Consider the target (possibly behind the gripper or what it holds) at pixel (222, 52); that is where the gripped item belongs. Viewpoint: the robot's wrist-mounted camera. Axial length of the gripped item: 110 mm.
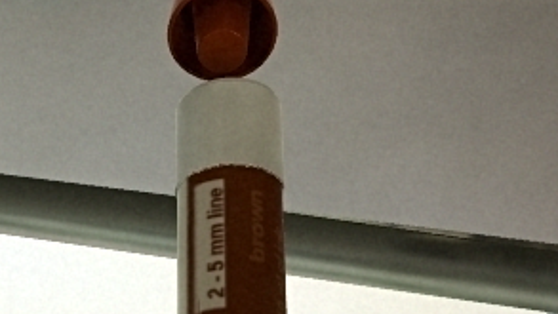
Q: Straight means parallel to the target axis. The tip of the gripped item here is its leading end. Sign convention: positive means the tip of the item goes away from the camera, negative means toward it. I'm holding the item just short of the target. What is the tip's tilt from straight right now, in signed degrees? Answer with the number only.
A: -21
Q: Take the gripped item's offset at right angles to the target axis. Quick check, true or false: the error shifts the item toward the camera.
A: False
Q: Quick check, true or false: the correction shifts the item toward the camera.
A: True
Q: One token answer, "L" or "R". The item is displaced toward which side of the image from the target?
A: R
